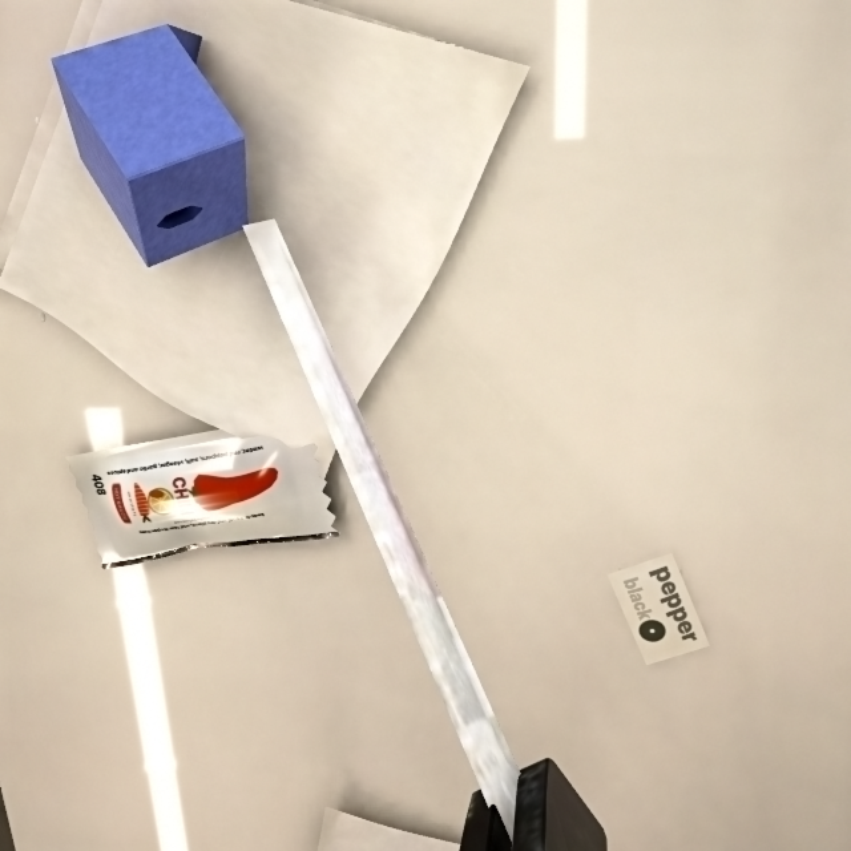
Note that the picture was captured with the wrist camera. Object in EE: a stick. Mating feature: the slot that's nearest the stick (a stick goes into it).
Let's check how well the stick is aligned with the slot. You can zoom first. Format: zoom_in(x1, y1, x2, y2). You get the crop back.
zoom_in(110, 90, 360, 340)
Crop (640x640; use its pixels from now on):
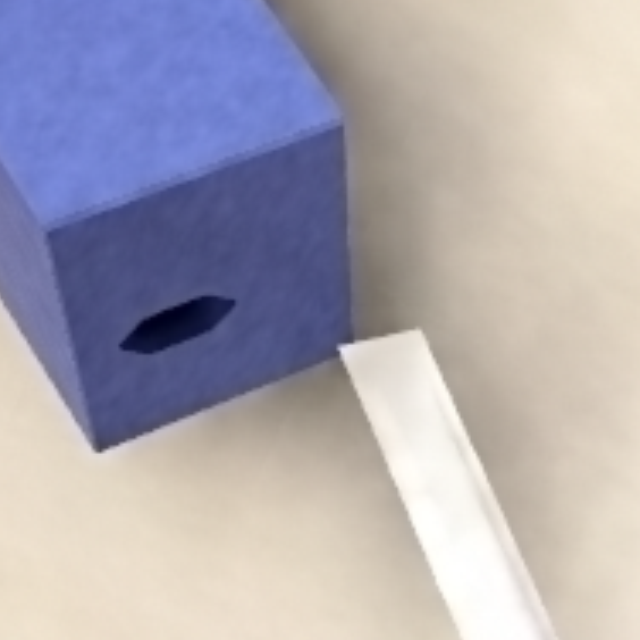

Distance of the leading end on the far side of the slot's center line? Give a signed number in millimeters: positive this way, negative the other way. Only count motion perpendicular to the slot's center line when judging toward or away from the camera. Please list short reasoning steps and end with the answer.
Leading end at (379, 338), slot at (178, 324)
Gap along the axis ≈ 11.3 mm
Pushed straight in, it lands at (324, 257)
Its miss has a component of 20.3 px away from the camera
Scale that way ≈ 6.11 px/mm
Offset = 20.3 / 6.11 = 3.3 mm
So: 3.3

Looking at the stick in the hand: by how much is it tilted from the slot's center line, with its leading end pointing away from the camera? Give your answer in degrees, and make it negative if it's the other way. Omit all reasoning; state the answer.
5

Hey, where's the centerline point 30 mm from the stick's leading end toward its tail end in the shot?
(483, 576)
